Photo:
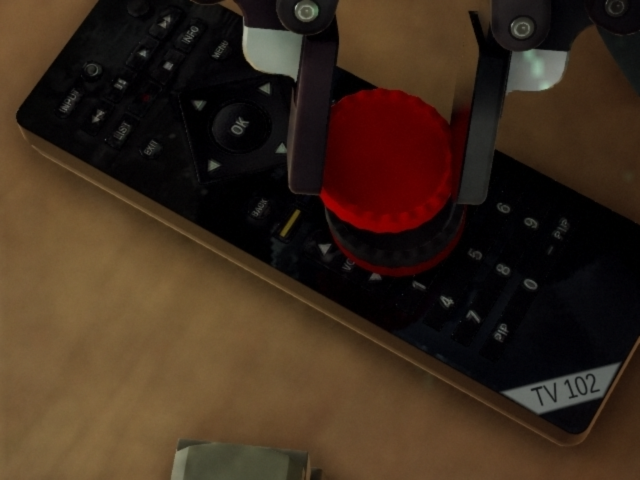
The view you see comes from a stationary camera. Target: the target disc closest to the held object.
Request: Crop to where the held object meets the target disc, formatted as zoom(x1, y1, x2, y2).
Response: zoom(210, 30, 540, 360)
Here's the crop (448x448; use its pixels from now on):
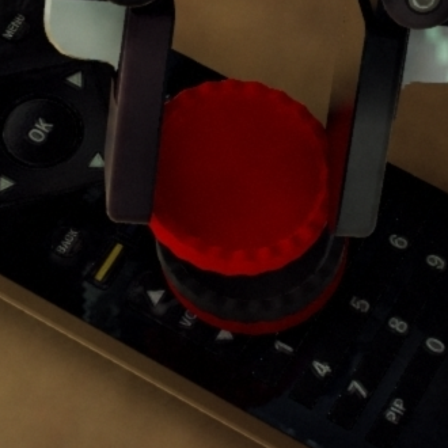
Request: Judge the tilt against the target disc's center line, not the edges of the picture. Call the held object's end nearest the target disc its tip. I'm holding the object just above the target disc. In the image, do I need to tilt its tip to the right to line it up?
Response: Yes
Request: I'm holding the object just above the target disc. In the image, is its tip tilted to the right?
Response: No
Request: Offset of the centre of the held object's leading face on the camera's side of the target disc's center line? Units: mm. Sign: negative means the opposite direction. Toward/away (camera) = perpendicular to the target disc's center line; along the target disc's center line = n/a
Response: 1
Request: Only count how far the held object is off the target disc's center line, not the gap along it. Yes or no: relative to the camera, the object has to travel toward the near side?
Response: No
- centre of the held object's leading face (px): x=233, y=185
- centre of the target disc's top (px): x=250, y=222
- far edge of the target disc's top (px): x=254, y=134
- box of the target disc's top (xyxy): [154, 136, 347, 311]
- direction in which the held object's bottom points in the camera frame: [-0.10, 0.38, 0.92]
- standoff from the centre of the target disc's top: 17 mm
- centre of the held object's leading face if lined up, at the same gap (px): x=252, y=179
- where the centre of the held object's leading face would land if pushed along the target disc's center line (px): x=232, y=227
